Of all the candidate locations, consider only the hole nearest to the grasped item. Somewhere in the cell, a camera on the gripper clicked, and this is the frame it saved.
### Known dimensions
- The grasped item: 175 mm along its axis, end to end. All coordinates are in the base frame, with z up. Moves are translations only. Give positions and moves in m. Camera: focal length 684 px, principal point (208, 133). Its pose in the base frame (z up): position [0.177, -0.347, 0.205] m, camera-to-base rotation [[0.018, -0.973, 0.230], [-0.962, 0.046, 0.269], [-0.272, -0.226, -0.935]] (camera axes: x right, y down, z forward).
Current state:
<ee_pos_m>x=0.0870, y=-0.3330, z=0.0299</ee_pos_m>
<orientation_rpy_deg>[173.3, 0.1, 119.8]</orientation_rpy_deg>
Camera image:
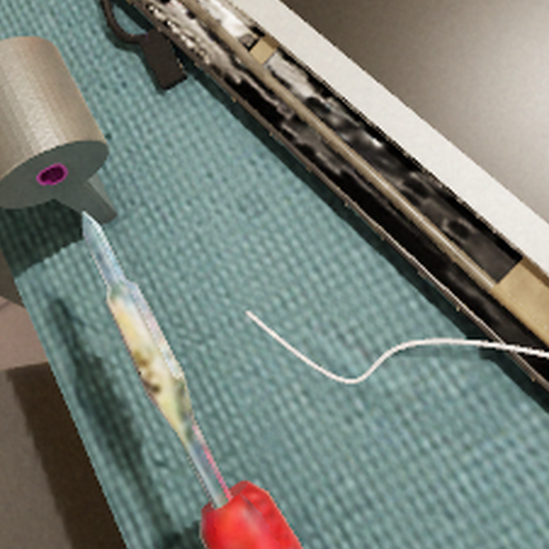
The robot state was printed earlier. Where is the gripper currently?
x=0.0870, y=-0.3330, z=0.0299
